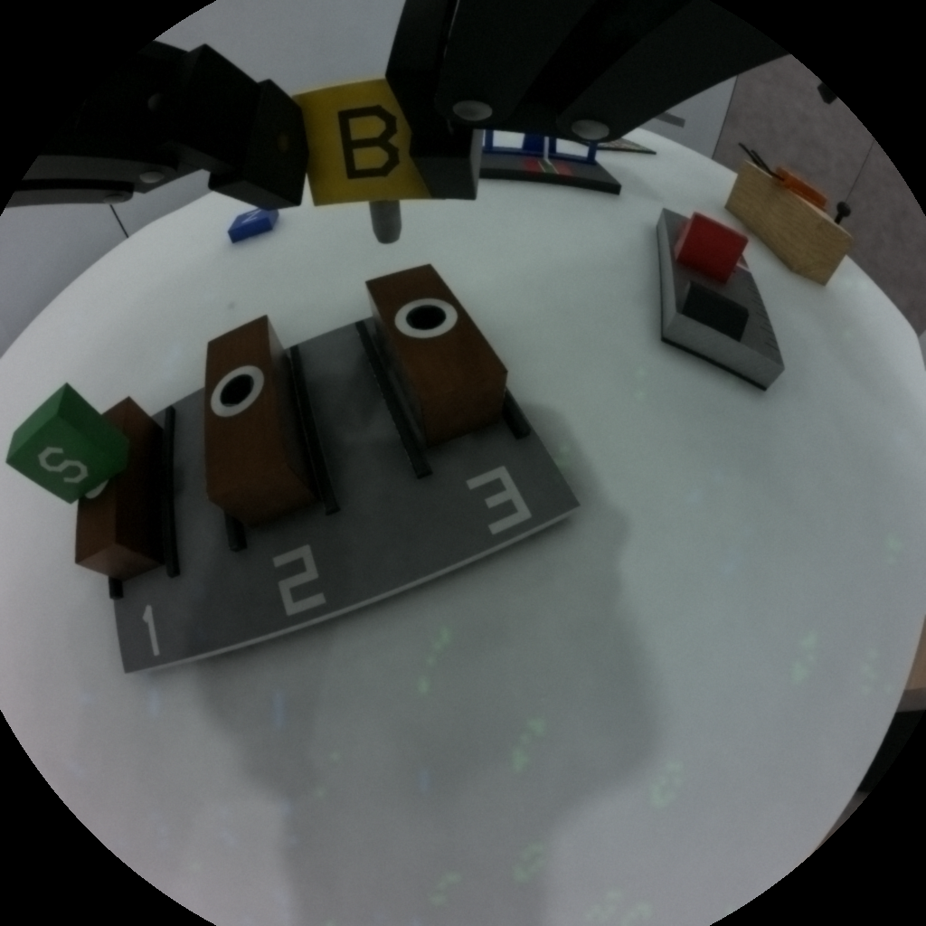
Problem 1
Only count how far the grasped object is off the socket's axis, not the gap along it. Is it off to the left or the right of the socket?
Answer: left
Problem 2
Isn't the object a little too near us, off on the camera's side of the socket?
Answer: No
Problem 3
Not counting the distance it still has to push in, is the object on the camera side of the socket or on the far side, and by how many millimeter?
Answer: On the far side, 8 mm.
